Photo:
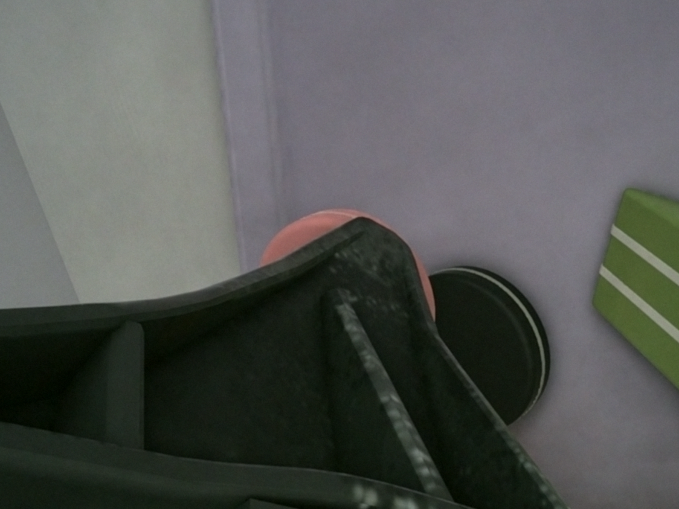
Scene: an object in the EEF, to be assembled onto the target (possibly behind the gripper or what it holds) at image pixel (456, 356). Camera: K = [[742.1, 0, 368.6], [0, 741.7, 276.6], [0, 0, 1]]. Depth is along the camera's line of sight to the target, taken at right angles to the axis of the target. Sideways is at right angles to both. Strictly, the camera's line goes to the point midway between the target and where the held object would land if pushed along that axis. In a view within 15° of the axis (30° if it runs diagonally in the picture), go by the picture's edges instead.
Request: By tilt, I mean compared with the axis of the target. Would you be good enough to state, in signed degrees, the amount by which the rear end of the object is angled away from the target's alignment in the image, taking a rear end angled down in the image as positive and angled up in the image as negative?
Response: +6°

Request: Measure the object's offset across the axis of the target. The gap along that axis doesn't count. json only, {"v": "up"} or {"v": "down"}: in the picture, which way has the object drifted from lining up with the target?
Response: {"v": "up"}

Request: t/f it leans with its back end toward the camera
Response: true

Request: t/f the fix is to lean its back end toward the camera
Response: false

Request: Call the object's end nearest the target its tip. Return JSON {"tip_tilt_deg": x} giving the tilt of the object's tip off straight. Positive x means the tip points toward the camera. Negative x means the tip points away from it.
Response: {"tip_tilt_deg": -7}
